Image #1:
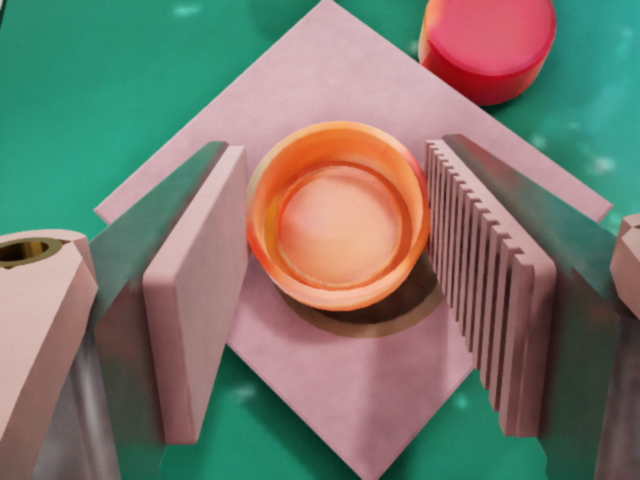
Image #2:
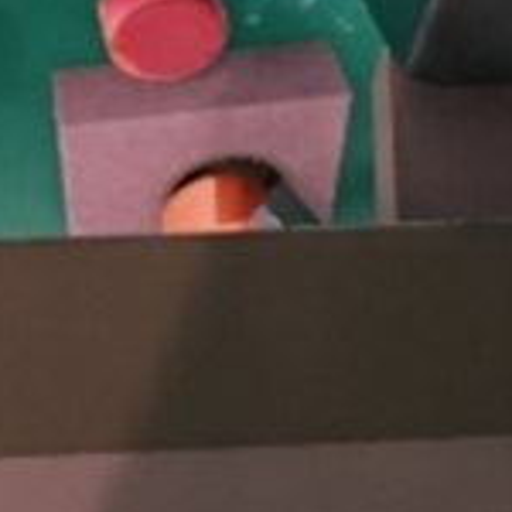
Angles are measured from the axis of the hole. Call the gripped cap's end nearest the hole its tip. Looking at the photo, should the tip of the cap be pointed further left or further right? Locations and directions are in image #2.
It should be pointed further right.
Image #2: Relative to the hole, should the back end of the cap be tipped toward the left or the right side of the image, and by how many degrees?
Toward the left side, 4 degrees
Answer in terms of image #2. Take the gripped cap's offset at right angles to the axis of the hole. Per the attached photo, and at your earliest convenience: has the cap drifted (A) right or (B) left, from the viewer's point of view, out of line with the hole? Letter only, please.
B
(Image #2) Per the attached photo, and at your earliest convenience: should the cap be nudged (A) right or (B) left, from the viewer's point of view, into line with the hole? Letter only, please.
A
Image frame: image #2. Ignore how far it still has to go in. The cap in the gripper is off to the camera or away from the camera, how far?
Away from the camera, 2 mm.
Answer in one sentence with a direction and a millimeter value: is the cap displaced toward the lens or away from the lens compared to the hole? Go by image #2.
It is displaced 2 mm away from the lens.
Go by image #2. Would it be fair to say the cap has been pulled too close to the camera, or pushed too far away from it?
pushed
